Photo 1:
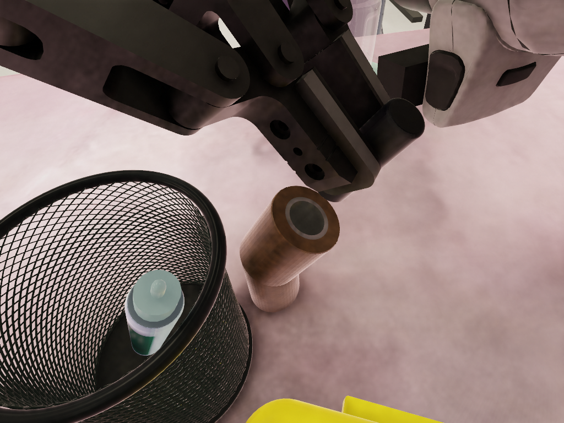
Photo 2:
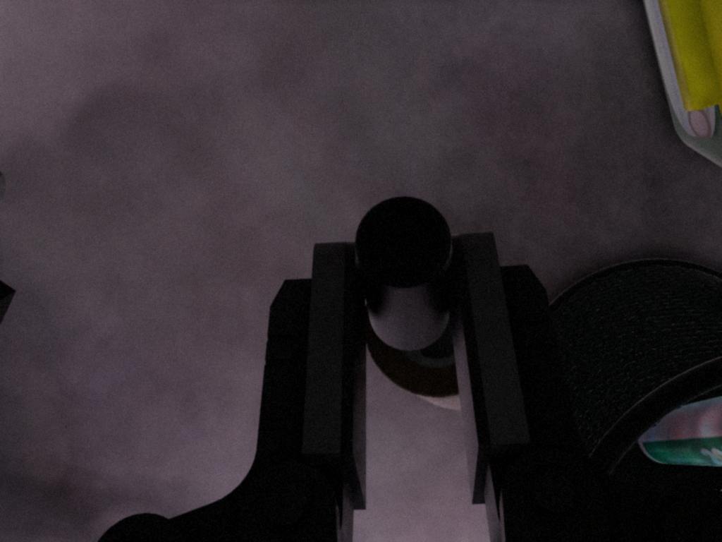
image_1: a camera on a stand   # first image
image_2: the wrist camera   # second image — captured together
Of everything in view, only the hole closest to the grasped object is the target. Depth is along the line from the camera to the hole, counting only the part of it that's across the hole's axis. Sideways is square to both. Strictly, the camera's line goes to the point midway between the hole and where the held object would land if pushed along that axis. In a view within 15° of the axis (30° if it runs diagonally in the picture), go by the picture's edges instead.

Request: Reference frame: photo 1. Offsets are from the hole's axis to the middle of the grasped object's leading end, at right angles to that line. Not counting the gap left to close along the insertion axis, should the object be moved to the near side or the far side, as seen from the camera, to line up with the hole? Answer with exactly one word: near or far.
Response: near
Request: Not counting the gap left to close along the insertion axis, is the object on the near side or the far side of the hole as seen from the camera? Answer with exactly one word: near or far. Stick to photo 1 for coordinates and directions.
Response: far
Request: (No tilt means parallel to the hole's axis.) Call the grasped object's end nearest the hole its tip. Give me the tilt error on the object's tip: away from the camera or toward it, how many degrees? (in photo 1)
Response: Away from the camera, 9°
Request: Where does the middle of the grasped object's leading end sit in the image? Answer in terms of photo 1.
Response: (331, 184)
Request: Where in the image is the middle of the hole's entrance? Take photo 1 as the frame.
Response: (307, 217)
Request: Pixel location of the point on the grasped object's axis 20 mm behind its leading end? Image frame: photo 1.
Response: (360, 158)
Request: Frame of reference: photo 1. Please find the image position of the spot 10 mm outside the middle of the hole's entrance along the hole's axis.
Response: (318, 205)
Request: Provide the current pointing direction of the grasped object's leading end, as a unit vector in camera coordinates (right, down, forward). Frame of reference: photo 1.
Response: [-0.36, 0.37, 0.86]
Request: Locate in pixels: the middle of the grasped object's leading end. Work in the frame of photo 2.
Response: (408, 311)
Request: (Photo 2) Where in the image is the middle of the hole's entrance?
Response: (436, 319)
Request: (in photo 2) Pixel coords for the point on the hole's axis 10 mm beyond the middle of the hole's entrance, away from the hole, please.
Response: (429, 311)
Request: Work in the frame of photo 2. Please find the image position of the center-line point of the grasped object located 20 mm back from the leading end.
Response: (406, 283)
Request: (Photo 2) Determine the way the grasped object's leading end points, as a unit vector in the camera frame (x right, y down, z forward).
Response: [0.08, 0.28, 0.96]
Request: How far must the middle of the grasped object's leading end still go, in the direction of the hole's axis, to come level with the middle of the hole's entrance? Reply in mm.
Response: 21.4 mm
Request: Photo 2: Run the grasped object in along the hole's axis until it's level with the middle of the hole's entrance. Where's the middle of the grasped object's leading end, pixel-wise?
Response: (426, 329)
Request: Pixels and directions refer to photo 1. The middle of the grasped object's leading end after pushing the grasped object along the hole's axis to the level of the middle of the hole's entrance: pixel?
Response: (305, 211)
